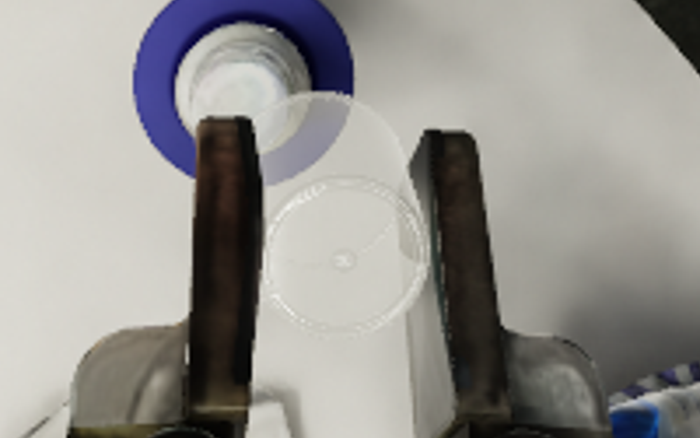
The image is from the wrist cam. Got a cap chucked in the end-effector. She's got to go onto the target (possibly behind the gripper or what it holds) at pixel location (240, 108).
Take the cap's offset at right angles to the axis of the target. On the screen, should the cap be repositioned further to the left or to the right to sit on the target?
It should be repositioned further to the left.
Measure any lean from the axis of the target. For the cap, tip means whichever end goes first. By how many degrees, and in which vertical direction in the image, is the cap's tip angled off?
6° up
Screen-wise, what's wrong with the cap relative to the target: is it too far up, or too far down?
It's too far down on the screen.
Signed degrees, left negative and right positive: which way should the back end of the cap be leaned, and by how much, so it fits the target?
-2°
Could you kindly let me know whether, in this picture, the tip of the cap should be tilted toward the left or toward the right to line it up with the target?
The tip should be tilted toward the right.
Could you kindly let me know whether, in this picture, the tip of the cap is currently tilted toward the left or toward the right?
The tip is tilted toward the left.
